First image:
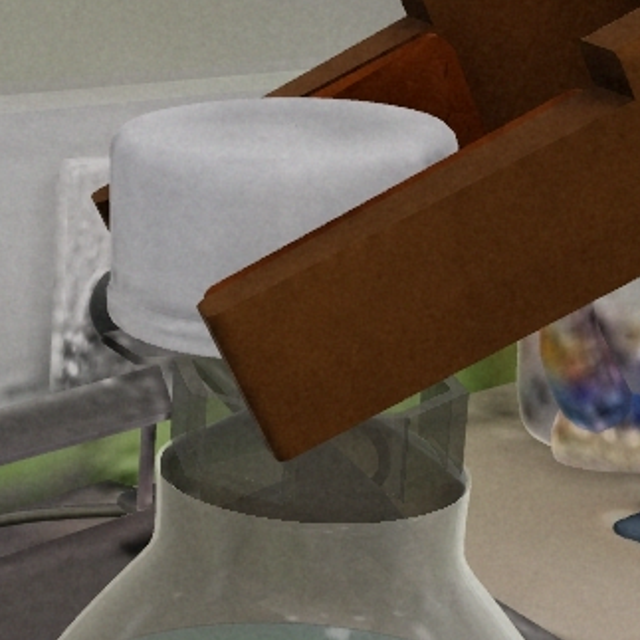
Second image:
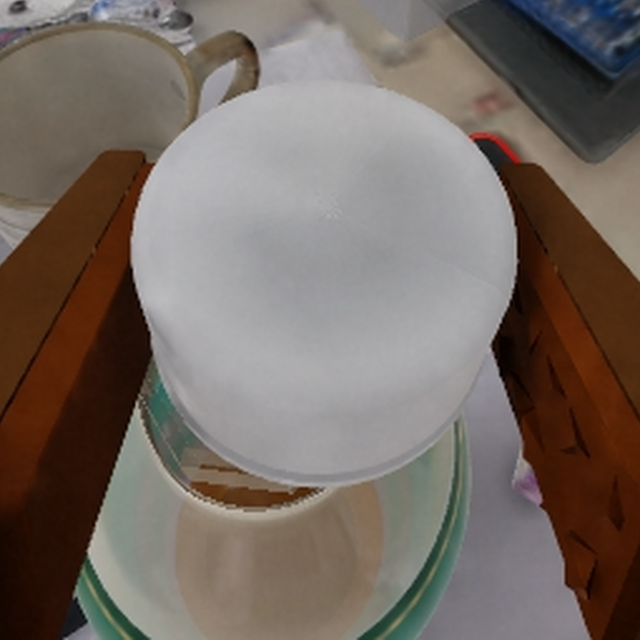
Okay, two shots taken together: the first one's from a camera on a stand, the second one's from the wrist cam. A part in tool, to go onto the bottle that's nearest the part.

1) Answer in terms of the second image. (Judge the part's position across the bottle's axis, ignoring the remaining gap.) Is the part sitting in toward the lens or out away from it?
out
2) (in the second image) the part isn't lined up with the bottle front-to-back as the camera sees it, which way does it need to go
forward, toward the camera
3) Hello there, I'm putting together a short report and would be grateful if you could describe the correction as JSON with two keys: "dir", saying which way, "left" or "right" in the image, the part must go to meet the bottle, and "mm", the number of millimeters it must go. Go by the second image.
{"dir": "left", "mm": 5.7}
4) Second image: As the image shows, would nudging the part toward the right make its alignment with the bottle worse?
Yes
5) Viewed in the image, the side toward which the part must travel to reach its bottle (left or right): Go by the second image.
Left
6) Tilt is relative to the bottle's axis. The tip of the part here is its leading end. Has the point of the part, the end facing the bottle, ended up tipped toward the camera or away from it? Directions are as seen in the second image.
Toward the camera
